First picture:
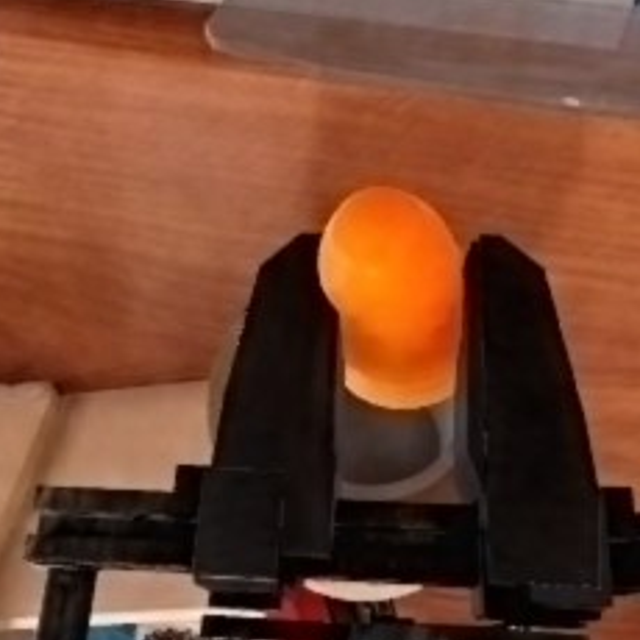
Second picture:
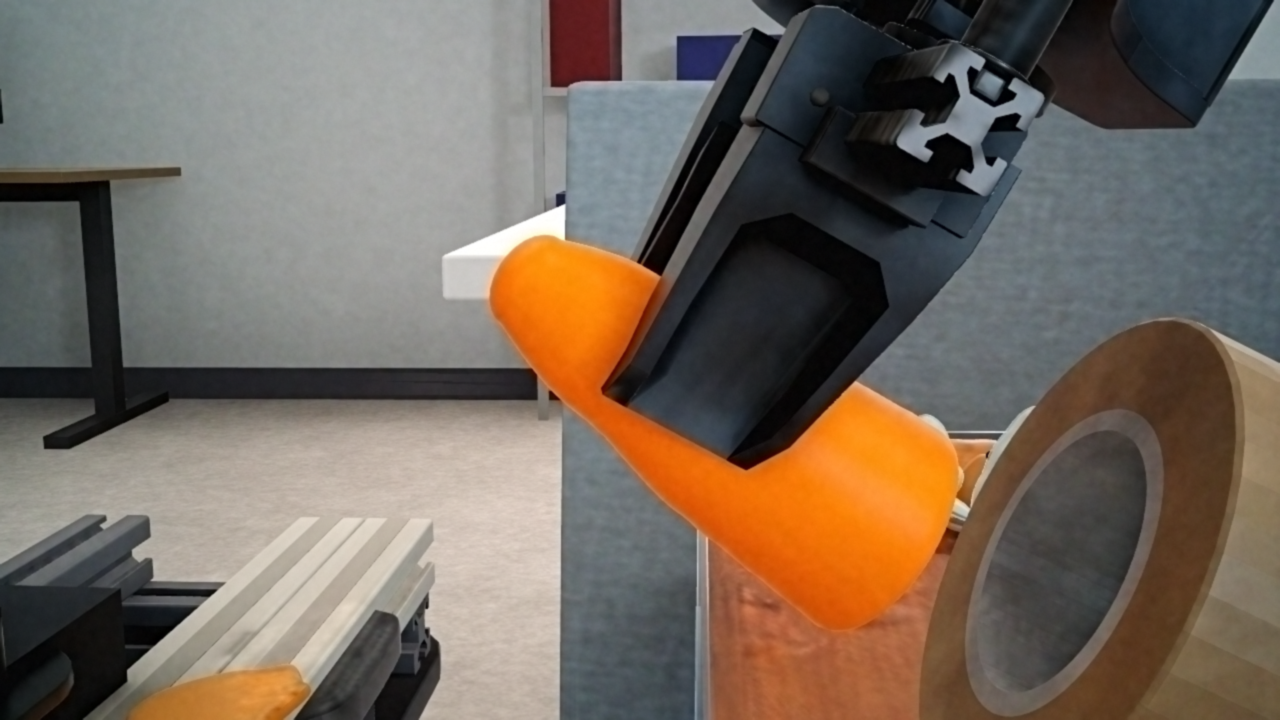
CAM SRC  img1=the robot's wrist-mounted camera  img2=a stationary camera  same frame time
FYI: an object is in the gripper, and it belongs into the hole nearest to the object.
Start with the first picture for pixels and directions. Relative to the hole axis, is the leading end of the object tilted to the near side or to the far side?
far side

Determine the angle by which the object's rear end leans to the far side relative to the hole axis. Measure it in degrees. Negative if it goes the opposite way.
-9

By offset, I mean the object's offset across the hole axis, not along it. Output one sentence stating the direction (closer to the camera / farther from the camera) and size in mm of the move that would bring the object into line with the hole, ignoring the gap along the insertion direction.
Move it 7.9 mm closer to the camera.

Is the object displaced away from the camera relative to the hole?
Yes

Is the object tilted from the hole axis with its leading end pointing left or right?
right

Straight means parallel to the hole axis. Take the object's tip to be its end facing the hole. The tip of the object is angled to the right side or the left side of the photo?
It is angled to the right side.
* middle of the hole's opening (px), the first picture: (371, 399)
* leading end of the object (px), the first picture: (406, 331)
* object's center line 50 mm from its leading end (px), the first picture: (376, 236)
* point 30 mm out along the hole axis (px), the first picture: (378, 346)
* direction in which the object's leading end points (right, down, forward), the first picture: [0.16, 0.32, 0.93]
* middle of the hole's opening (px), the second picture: (1055, 556)
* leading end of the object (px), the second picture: (883, 529)
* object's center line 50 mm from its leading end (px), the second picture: (572, 335)
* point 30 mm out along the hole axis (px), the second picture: (850, 460)
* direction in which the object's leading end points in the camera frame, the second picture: [0.82, 0.51, 0.26]
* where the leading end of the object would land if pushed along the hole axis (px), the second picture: (1015, 591)
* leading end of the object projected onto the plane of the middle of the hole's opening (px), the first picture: (399, 367)

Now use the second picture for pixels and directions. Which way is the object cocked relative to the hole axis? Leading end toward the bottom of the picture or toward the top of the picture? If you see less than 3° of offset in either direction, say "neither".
down

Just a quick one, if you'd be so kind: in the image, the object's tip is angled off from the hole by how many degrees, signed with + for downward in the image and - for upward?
+6°
